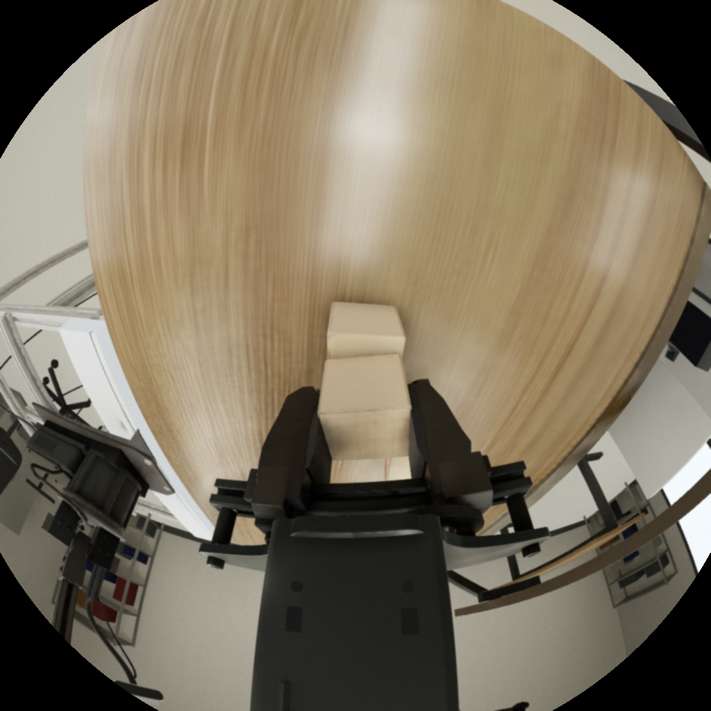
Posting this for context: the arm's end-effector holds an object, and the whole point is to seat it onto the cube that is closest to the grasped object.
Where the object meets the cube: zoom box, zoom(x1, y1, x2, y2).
zoom(260, 290, 450, 480)
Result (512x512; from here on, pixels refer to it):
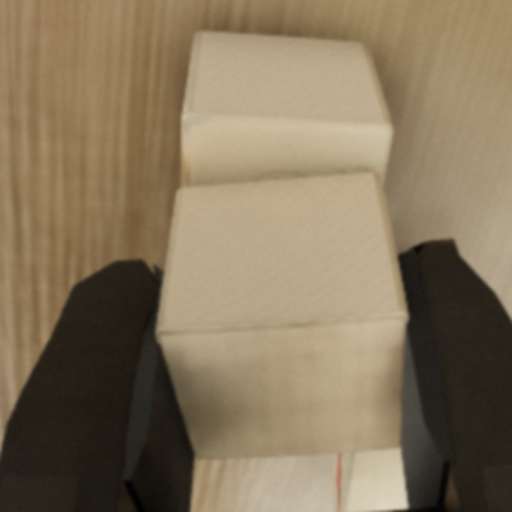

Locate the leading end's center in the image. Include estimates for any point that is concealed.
(286, 253)

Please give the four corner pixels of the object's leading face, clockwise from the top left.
(176, 185), (382, 168), (382, 310), (206, 323)

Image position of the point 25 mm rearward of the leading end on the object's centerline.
(291, 374)

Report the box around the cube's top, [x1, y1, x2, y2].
[180, 115, 397, 276]

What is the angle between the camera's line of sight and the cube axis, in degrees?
37.7°

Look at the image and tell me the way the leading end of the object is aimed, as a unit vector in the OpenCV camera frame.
[0.00, -0.58, 0.81]

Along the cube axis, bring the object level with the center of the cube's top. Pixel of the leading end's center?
(286, 247)

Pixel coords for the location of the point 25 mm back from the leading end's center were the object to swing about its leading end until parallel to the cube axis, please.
(293, 373)

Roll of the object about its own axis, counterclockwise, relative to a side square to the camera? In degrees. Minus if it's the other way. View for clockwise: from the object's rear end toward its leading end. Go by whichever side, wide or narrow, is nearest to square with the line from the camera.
3.0

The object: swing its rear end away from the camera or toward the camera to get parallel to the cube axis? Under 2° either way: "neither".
neither

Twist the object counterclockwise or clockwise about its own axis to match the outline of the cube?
clockwise

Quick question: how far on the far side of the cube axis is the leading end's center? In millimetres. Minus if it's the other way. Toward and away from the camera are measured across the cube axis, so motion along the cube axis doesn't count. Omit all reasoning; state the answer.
9.2

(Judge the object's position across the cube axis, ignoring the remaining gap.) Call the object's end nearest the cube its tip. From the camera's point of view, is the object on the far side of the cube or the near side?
The far side

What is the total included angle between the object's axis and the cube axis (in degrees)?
0.8°
